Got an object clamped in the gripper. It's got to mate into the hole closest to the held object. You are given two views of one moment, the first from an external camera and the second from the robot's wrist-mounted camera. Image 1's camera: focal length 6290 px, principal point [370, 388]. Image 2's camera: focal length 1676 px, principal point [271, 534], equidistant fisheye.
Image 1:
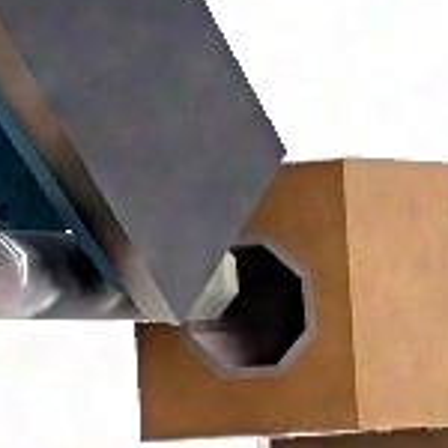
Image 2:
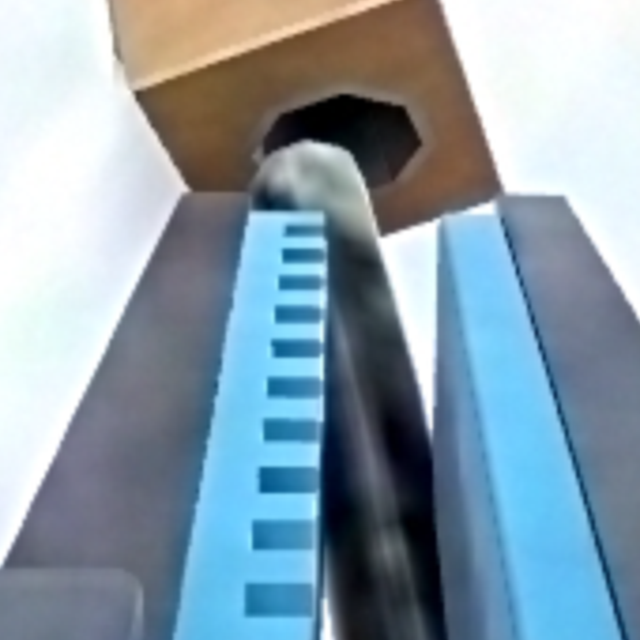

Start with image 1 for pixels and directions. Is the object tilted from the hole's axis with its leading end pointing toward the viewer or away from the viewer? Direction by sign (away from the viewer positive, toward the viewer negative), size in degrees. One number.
-1
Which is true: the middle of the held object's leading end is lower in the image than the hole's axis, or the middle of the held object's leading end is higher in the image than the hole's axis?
higher
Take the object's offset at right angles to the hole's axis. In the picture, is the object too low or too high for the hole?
It's too high in the picture.
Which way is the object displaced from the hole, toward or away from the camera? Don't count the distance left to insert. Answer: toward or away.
away
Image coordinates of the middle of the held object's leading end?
[204, 278]
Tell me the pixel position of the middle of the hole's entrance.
[245, 306]
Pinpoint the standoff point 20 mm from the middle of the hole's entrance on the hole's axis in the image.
[138, 305]
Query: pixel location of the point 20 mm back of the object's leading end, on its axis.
[91, 276]
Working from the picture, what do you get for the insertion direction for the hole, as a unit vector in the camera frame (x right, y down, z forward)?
[0.39, -0.01, 0.92]
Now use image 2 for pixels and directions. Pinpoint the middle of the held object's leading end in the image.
[302, 170]
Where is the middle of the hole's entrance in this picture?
[338, 149]
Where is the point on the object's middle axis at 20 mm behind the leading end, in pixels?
[361, 441]
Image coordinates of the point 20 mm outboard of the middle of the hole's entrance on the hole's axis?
[405, 407]
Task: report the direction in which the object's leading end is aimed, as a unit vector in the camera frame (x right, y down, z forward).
[-0.15, -0.87, 0.48]
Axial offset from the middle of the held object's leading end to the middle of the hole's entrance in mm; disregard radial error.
2.7 mm
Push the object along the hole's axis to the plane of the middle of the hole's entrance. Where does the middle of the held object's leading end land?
[295, 138]
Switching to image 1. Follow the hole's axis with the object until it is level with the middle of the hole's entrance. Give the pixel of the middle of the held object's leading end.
[218, 278]
